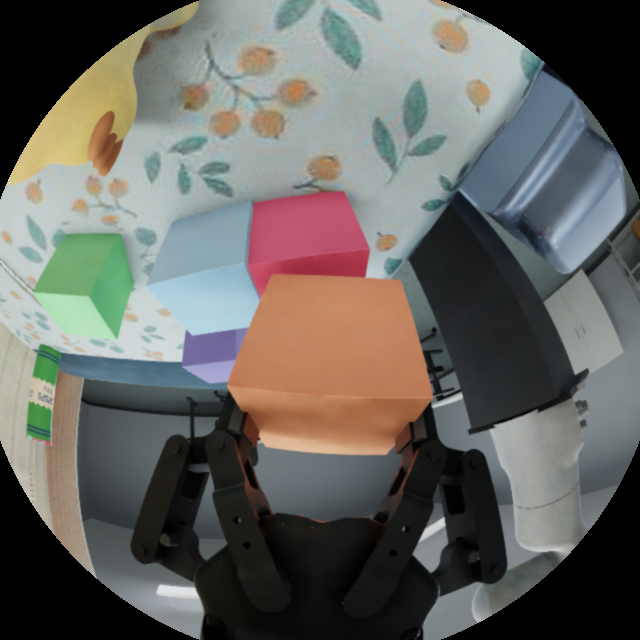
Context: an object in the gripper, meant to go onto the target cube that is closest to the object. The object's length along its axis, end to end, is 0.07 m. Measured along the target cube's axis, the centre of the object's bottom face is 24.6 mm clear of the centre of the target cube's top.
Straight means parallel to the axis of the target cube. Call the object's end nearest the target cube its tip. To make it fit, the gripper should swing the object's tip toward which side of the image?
Left
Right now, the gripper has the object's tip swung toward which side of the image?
Right
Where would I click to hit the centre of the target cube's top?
[313, 293]
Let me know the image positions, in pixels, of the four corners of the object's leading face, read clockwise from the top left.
[271, 273], [400, 279], [379, 360], [285, 355]
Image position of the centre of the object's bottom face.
[334, 323]
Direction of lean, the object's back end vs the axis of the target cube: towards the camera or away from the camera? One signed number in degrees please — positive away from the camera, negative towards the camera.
-19
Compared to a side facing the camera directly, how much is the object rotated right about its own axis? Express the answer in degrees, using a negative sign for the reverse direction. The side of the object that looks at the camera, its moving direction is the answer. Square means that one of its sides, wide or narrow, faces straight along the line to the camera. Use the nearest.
0
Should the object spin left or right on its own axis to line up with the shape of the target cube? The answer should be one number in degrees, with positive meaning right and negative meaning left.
-2
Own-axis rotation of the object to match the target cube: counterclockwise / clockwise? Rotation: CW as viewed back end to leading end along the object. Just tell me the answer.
counterclockwise
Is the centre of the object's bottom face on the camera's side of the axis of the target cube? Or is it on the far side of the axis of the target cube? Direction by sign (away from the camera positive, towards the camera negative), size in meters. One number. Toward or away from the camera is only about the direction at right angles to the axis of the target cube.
+0.0016
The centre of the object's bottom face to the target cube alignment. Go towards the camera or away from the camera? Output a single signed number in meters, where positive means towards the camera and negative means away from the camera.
+0.0016
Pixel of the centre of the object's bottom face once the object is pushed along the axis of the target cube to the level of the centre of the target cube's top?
[327, 292]
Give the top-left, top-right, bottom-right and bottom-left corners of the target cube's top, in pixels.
[246, 265], [371, 248], [359, 313], [272, 326]
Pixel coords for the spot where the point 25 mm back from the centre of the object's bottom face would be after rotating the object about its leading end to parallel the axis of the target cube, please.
[341, 361]
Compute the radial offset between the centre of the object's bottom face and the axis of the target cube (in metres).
0.0099
